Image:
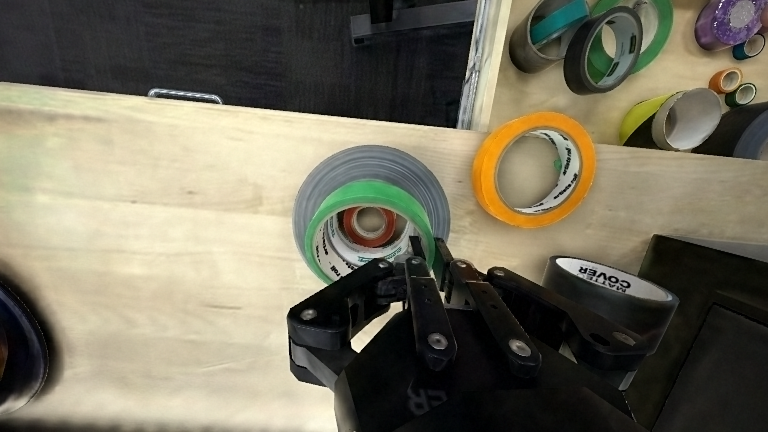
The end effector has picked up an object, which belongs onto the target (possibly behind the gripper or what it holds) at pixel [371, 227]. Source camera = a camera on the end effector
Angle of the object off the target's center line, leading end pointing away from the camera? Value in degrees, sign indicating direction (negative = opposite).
-17

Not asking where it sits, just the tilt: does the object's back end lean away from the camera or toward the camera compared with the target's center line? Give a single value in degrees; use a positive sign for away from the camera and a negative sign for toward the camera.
17

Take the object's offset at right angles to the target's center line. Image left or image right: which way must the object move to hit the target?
Image left

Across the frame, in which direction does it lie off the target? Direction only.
right

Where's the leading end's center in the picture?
[372, 234]

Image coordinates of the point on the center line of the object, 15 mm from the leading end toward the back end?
[370, 245]

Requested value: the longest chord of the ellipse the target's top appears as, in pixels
159

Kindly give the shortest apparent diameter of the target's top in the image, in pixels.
153

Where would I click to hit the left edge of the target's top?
[291, 211]

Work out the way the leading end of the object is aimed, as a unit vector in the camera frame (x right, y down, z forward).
[0.04, -0.50, 0.87]

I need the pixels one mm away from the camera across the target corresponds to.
1.1

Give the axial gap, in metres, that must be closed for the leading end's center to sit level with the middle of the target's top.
Hard to tell at this size: about 0.0130 to 0.0340 m. A closer look would settle it.

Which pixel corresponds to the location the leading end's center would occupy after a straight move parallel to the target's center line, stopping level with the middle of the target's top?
[373, 227]
